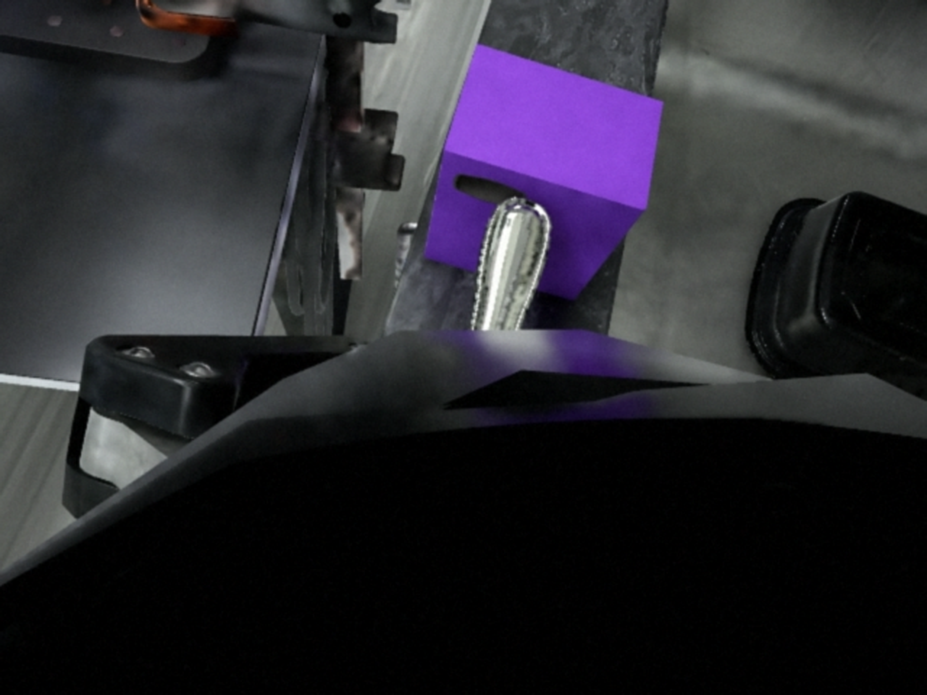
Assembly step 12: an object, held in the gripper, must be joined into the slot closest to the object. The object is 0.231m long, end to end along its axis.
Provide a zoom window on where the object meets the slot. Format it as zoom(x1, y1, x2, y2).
zoom(400, 70, 670, 340)
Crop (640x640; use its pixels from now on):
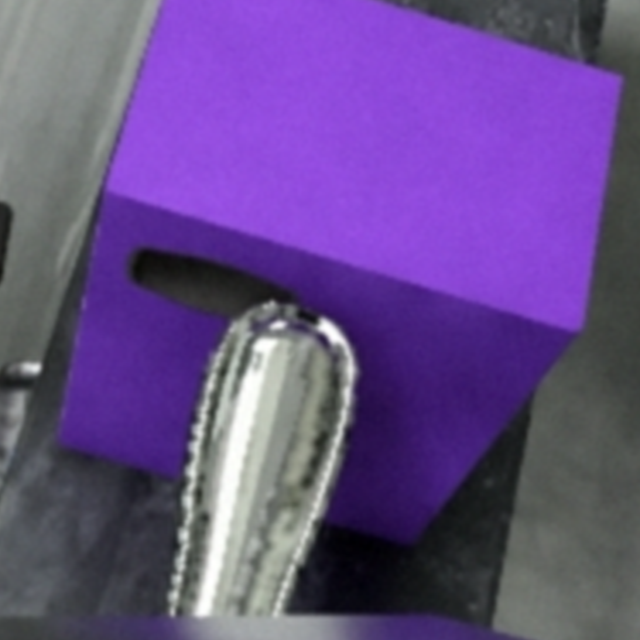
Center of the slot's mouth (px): x=212, y=288
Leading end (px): x=299, y=312
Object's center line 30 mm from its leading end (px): x=245, y=521
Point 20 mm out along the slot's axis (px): x=178, y=414
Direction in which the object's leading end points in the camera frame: [0.25, -0.94, 0.23]
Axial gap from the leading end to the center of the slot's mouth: 1.7 mm
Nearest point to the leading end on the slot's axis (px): x=209, y=298
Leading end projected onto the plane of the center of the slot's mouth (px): x=301, y=301
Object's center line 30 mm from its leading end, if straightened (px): x=251, y=509

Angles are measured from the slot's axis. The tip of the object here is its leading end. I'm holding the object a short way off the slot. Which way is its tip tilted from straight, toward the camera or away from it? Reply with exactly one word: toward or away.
toward

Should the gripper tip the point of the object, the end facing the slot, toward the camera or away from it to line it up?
Away from it

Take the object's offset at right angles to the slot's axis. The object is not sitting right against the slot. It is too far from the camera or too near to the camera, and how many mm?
Too near to the camera, by 2.0 mm.

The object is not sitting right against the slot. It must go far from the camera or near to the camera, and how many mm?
Far from the camera, by 2.0 mm.

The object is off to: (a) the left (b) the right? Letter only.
b
